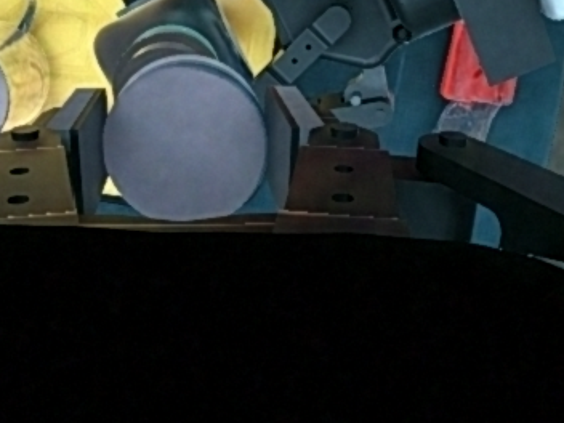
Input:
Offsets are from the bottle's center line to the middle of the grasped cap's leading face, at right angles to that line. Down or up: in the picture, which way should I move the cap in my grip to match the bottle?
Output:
up

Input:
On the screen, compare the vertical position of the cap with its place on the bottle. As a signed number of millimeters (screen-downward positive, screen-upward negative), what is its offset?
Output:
+2.5 mm

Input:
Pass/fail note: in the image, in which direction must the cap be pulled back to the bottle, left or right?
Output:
Left
